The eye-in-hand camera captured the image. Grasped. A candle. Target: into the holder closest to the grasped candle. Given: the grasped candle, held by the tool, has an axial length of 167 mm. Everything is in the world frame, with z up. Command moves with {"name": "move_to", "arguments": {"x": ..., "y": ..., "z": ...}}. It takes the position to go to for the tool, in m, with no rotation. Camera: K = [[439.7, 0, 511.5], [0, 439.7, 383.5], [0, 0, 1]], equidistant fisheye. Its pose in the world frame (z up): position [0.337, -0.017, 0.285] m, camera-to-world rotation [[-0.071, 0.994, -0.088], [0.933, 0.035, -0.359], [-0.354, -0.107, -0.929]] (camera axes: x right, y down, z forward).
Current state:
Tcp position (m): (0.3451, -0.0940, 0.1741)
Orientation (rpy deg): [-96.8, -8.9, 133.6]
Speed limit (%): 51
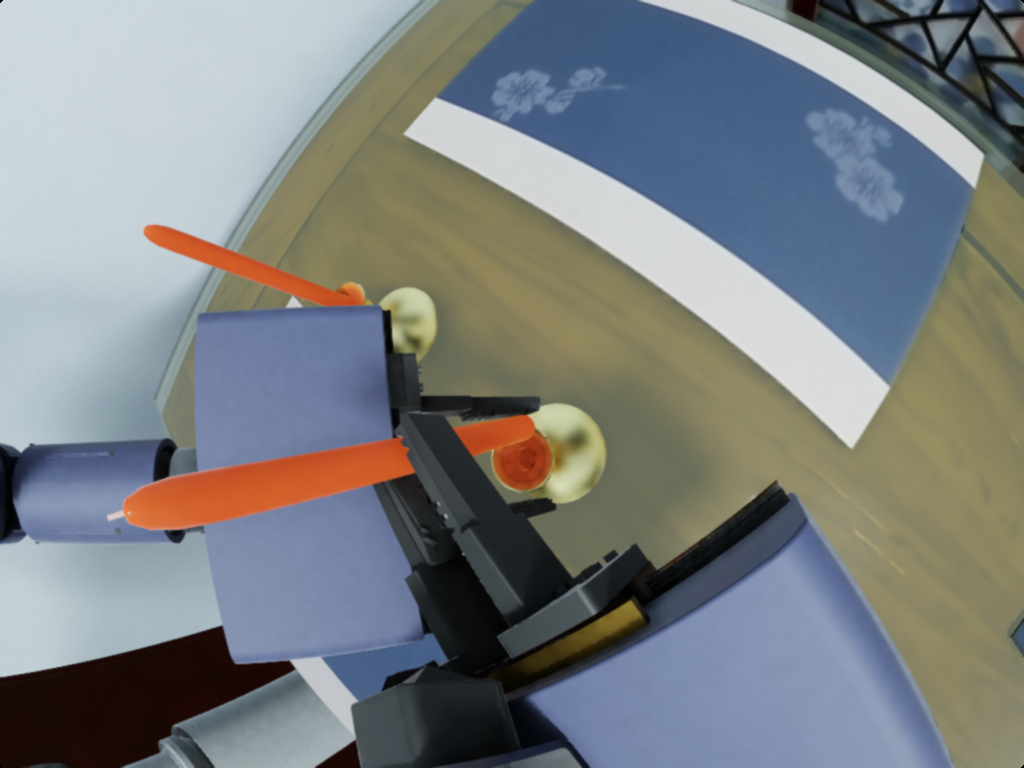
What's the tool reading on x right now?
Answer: 0.3451
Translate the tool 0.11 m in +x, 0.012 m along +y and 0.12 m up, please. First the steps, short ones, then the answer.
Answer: Now at (0.3451, -0.0940, 0.1741)
Move by (0.1100, 0.0120, 0.1200)
x: 0.3451 + 0.1100 = 0.4551
y: -0.0940 + 0.0120 = -0.0820
z: 0.1741 + 0.1200 = 0.2941
Answer: {"name": "move_to", "arguments": {"x": 0.4551, "y": -0.0820, "z": 0.2941}}
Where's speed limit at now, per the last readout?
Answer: 51%
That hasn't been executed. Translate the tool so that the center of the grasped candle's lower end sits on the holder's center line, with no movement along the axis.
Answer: {"name": "move_to", "arguments": {"x": 0.3619, "y": -0.1027, "z": 0.1741}}
